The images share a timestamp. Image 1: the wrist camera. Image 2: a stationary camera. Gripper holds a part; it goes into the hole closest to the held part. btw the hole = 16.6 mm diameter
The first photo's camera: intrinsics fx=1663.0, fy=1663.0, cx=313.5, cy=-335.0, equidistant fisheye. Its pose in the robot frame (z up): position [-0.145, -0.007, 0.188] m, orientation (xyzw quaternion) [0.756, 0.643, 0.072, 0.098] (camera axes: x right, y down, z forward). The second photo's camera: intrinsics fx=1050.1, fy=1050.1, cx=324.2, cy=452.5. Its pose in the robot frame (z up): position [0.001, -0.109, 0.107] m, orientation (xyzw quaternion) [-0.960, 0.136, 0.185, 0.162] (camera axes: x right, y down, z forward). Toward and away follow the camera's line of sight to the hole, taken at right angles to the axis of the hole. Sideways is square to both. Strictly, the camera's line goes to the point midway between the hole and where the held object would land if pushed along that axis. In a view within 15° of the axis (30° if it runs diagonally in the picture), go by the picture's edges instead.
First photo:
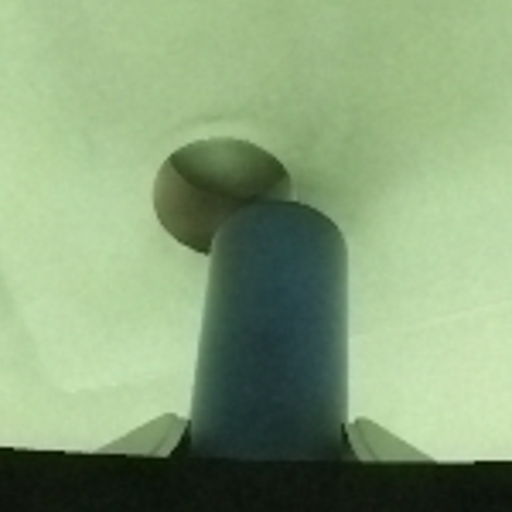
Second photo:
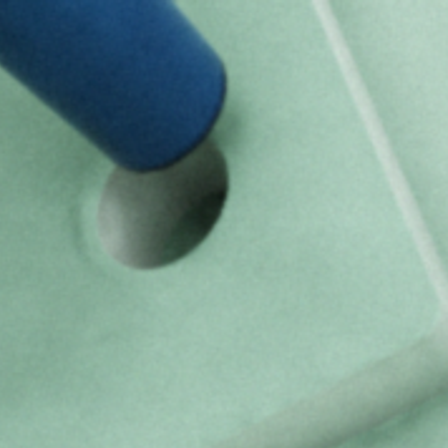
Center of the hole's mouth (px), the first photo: (223, 199)
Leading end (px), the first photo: (279, 255)
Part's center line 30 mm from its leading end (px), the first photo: (269, 414)
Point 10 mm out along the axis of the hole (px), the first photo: (217, 245)
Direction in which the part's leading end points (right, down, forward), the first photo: [0.02, -0.22, 0.97]
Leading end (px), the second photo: (163, 106)
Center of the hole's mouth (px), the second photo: (160, 198)
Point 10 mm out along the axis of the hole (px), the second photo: (107, 151)
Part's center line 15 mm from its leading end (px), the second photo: (76, 19)
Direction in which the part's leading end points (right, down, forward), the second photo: [0.41, 0.26, 0.87]
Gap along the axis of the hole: 5.7 mm
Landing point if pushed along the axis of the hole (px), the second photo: (191, 135)
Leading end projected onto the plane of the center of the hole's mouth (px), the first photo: (281, 228)

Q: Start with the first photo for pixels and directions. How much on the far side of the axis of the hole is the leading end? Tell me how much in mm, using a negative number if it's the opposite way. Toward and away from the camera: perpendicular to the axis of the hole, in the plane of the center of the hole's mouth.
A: 3.4

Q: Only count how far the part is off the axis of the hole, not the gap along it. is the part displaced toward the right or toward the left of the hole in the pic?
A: toward the right

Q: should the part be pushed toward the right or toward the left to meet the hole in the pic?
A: toward the left

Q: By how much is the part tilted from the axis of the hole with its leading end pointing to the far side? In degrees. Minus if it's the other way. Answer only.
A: 1
